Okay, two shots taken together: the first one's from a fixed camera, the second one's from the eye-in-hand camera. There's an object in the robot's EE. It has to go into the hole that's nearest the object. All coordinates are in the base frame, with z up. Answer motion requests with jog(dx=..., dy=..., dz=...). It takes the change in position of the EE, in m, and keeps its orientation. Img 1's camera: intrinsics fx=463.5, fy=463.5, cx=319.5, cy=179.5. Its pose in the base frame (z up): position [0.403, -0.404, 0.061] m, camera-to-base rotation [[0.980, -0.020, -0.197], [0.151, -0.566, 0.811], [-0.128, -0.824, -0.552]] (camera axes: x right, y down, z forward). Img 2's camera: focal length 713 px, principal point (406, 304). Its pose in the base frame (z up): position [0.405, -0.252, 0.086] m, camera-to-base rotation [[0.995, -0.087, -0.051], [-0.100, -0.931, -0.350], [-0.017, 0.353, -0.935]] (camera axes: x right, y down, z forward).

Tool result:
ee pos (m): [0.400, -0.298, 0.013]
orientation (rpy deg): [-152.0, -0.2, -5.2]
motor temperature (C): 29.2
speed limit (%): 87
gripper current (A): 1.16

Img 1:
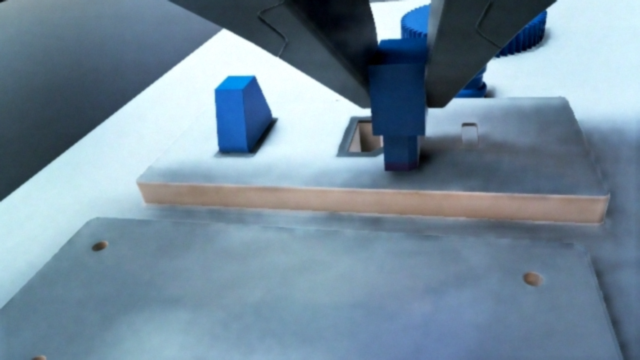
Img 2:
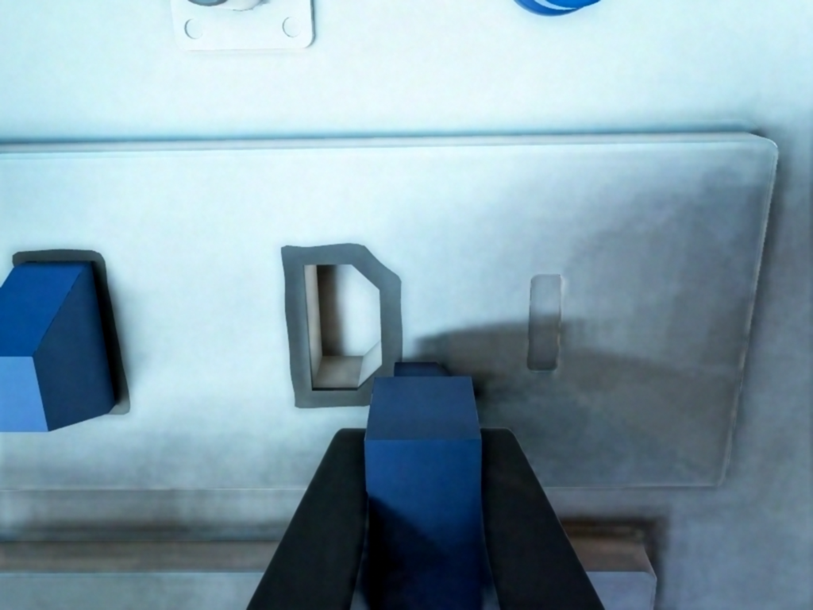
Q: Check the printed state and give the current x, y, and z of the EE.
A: [0.400, -0.298, 0.013]
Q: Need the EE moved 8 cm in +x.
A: jog(dx=0.080, dy=0.000, dz=0.000)
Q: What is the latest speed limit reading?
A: 87%
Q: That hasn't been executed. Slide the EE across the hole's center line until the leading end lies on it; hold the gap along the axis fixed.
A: jog(dx=-0.010, dy=0.014, dz=0.000)
